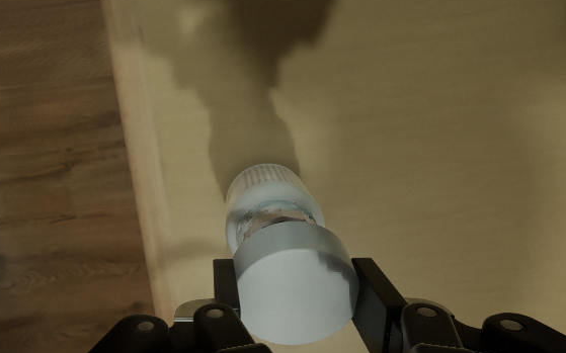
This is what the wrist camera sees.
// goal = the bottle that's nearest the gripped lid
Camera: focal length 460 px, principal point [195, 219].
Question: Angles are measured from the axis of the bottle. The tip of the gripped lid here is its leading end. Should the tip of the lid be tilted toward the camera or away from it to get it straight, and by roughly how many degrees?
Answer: Away from the camera, 15°
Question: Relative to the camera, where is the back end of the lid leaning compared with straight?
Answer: Away from the camera
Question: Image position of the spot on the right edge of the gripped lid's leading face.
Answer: [348, 255]
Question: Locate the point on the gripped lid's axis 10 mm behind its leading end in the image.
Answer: [293, 288]
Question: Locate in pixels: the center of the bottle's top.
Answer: [284, 257]
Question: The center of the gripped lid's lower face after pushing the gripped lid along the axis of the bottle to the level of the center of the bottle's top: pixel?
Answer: [280, 243]
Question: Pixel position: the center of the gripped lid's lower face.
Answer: [289, 270]
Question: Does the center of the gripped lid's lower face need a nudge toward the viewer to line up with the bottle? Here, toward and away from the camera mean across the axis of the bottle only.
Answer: no
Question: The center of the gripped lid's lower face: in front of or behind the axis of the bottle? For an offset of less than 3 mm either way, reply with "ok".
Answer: in front
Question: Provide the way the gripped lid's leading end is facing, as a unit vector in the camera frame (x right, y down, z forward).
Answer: [0.04, -0.53, 0.85]
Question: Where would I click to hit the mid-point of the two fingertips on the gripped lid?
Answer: [290, 281]
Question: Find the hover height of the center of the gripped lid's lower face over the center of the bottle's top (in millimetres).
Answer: 29.6
